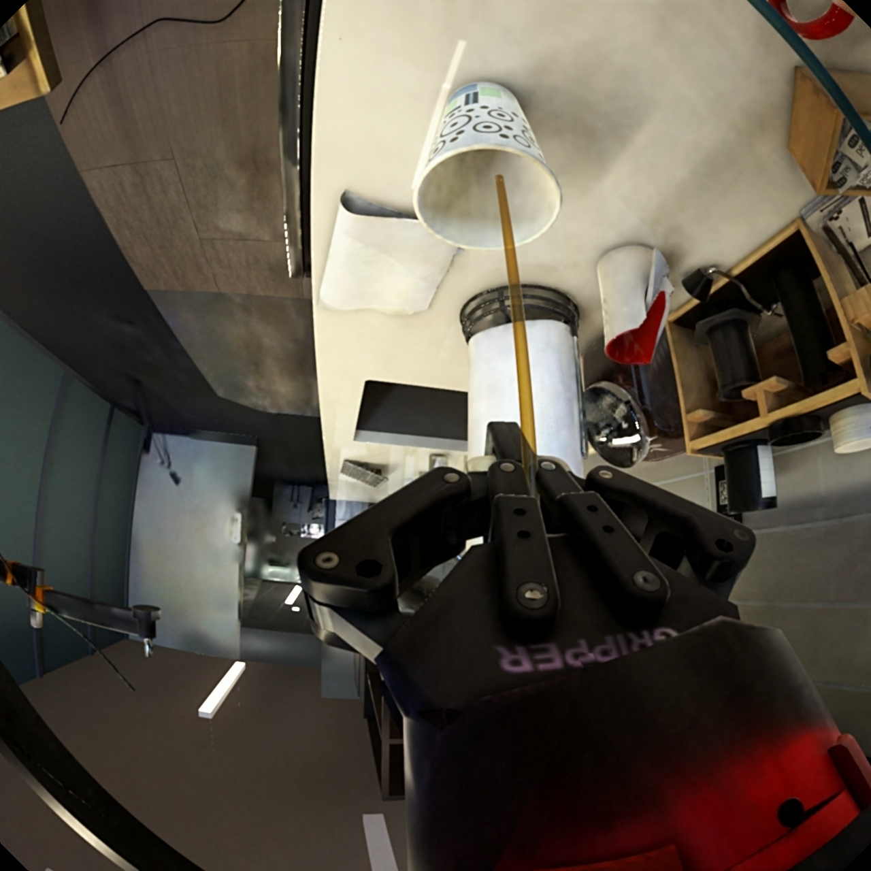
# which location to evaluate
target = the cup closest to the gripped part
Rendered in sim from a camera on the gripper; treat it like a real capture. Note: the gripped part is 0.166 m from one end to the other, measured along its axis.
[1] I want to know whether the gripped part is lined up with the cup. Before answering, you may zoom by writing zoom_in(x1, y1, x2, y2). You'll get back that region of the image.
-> zoom_in(330, 0, 660, 330)
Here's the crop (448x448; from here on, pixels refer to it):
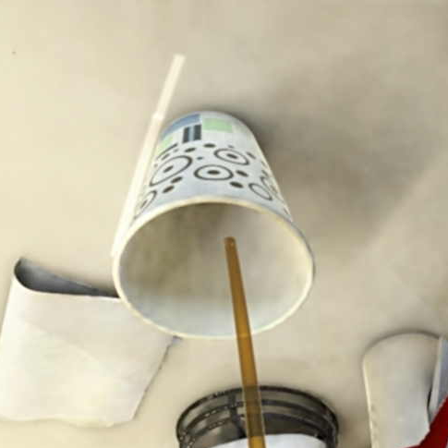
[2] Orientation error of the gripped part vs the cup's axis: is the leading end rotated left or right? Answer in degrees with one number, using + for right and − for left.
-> -2
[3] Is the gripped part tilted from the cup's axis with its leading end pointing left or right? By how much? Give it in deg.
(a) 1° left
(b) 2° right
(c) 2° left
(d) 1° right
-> c
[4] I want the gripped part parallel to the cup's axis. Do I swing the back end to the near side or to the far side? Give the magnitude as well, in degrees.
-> far side, 4°
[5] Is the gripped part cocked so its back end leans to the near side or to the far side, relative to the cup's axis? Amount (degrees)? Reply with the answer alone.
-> near side, 4°
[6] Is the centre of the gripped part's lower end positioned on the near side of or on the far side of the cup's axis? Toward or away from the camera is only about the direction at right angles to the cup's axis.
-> near side
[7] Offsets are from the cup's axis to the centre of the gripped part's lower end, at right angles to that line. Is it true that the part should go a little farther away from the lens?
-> Yes
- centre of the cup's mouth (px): (214, 277)
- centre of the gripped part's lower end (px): (229, 240)
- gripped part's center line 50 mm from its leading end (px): (242, 328)
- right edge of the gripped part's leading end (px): (236, 240)
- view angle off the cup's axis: 43°
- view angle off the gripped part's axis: 35°
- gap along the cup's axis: 16.5 mm
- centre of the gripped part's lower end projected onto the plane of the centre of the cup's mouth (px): (227, 215)
